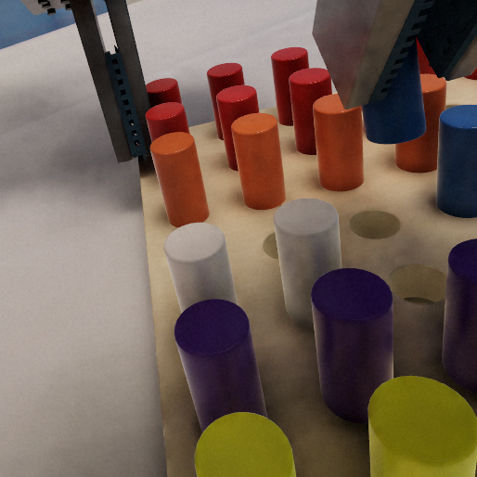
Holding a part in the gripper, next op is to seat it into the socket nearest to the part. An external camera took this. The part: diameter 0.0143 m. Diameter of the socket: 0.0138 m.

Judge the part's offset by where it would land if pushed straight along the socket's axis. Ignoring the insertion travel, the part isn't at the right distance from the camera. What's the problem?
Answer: It's too close to the camera.
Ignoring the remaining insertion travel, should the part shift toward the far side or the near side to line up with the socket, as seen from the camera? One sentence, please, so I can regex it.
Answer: It should shift toward the far side.
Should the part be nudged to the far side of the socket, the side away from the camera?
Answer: Yes
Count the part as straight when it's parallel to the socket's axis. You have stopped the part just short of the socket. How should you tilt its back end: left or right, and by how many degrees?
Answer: Right, 6°
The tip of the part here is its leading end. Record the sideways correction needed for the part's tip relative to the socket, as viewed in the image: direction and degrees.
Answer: Left, 6°
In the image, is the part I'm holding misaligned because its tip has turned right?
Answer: Yes
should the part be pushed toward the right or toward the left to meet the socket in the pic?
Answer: toward the left
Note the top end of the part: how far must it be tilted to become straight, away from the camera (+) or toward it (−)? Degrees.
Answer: -8°
